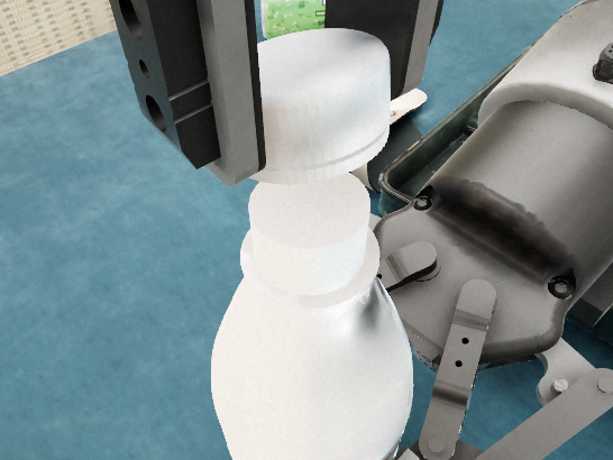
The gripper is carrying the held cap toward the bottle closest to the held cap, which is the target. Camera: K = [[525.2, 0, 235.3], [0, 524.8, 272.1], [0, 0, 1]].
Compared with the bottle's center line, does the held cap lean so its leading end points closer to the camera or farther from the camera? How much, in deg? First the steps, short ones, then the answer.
If it were straight, the held cap would be seen about 51° from end-on
It's seen about 62° from end-on
Its top leans 62 - 51 = 11° farther from the camera, so its leading end points closer to the camera
So: closer, 11 deg
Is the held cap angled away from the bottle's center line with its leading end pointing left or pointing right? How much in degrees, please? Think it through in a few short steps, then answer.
Leading end at (307, 141)
10 mm back along its center line: (300, 95)
If it were straight, that would be at (307, 99)
The difference has a component of 6.6 px left
At about 5.25 px/mm, that's 6.6 / 5.25 = 1.3 mm
Its top leans asin(1.3 / 10) = 7° that way, so its leading end points right
So: right, 7 deg
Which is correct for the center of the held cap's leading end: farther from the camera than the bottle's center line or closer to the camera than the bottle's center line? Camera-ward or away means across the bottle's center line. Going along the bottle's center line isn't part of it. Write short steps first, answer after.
Leading end at (307, 141), bottle at (308, 202)
Gap along the axis ≈ 8.6 mm
Pushed straight on, it lands at (307, 173)
Its miss has a component of 28.8 px farther from the camera
Scale that way ≈ 3.26 px/mm
Offset = 28.8 / 3.26 = 8.8 mm
So: farther
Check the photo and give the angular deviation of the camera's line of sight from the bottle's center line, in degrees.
45 deg
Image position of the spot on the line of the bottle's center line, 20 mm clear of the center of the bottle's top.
(308, 122)
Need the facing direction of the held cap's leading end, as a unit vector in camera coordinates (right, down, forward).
[0.21, 0.74, 0.64]
